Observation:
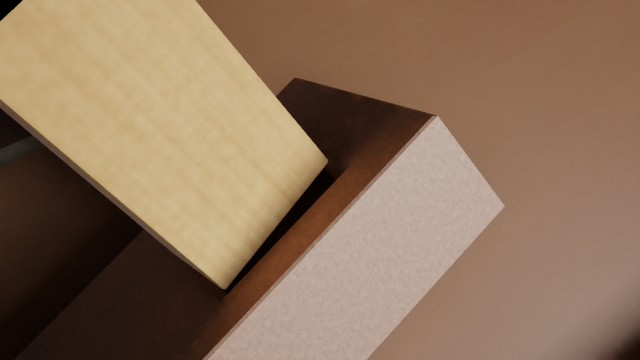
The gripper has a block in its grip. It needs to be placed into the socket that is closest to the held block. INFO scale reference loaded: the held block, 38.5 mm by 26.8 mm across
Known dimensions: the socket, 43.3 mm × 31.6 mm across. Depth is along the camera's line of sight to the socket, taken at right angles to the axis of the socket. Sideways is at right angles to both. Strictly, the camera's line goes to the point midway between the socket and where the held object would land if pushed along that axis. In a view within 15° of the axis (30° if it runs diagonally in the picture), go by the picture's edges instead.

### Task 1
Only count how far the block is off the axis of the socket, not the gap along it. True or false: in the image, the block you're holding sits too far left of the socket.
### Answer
True

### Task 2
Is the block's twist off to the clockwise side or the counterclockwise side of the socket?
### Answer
counterclockwise

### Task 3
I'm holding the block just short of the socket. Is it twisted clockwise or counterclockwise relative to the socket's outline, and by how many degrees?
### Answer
Counterclockwise, 7 degrees.

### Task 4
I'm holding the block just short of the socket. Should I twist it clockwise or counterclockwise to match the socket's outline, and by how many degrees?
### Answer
Clockwise, 7 degrees.

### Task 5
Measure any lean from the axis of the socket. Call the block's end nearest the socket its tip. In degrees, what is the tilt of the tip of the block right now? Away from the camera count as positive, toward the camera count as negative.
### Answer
+9°
